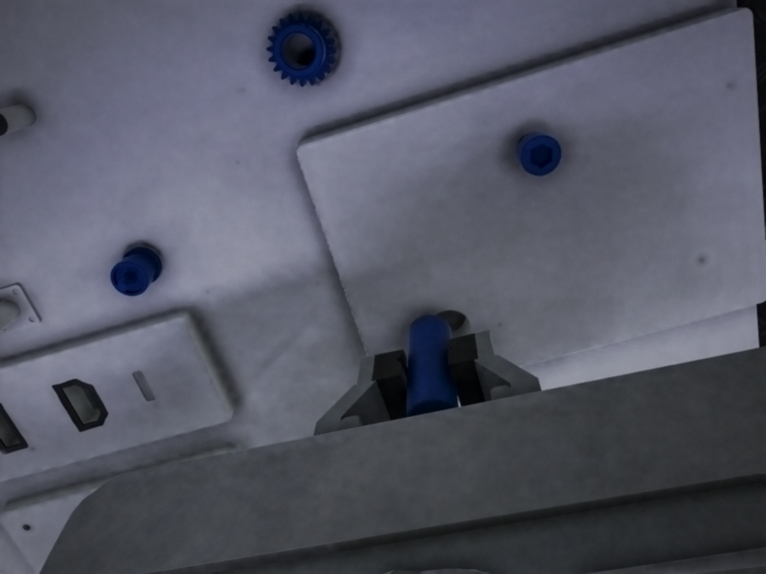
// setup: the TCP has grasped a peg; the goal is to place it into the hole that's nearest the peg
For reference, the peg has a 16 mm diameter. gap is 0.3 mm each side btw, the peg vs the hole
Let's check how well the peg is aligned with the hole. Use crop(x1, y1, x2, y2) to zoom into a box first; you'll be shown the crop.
crop(340, 260, 500, 420)
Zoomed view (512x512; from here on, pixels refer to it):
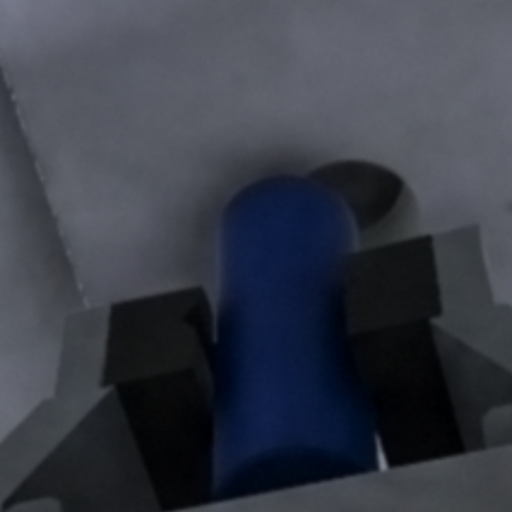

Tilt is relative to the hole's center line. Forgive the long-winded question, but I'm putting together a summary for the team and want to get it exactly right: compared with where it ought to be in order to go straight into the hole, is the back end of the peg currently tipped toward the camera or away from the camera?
Away

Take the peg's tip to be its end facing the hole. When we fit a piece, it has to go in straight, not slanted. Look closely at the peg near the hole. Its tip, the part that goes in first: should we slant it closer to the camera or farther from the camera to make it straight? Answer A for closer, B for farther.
B

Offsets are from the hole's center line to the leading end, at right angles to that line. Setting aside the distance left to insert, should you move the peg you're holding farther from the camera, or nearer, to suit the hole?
Farther

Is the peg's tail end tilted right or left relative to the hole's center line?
Left

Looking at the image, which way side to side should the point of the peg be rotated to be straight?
Left
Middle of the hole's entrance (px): [348, 225]
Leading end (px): [287, 232]
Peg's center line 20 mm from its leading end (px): [290, 334]
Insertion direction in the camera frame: [-0.02, -0.39, 0.92]
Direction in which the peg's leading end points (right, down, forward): [0.05, -0.48, 0.87]
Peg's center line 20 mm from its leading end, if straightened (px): [303, 318]
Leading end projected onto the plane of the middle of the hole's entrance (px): [283, 213]
